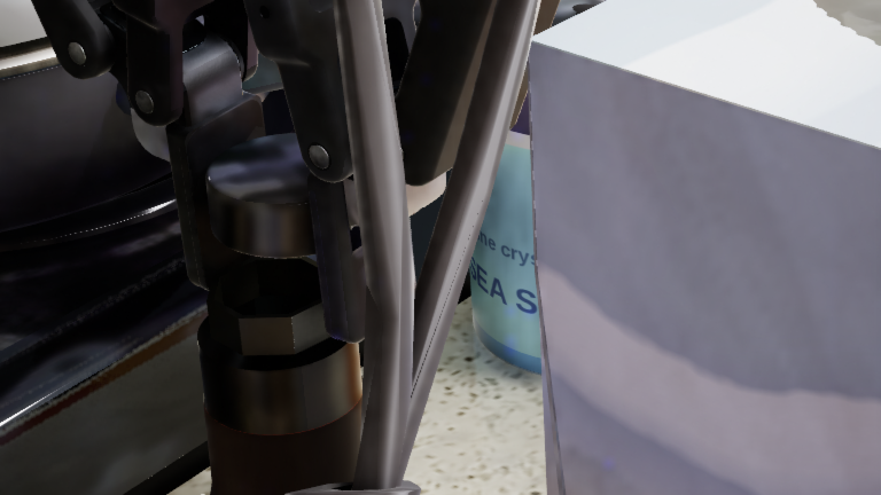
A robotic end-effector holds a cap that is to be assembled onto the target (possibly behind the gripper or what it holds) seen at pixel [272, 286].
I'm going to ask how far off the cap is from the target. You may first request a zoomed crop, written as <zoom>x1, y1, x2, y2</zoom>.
<zoom>130, 90, 430, 390</zoom>
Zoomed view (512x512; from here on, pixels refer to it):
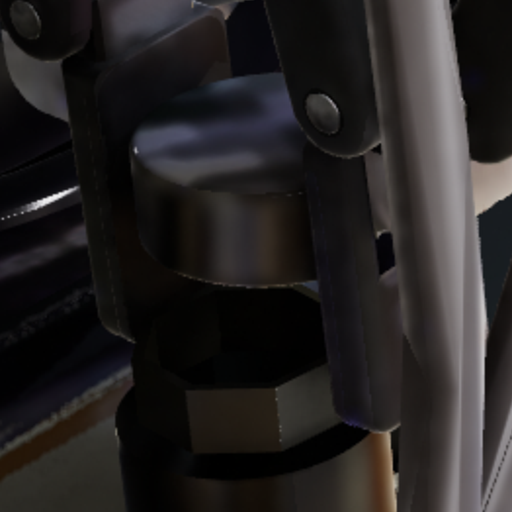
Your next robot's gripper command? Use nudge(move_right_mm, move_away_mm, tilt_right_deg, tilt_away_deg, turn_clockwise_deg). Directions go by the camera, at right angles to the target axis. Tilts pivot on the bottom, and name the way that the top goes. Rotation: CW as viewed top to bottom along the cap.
nudge(-5.4, -1.2, -1, -1, 0)
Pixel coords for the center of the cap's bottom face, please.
(277, 224)
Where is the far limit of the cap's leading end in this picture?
(270, 164)
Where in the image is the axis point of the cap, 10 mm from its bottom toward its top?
(270, 147)
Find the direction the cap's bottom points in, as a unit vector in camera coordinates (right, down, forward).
[0.05, 0.88, 0.47]
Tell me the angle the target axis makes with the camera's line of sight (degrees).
61
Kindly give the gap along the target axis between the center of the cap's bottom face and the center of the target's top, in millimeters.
13.5
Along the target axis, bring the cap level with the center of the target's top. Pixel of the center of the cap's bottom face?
(287, 325)
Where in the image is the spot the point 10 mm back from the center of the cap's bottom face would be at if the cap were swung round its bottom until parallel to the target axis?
(269, 148)
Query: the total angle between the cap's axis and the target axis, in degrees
1
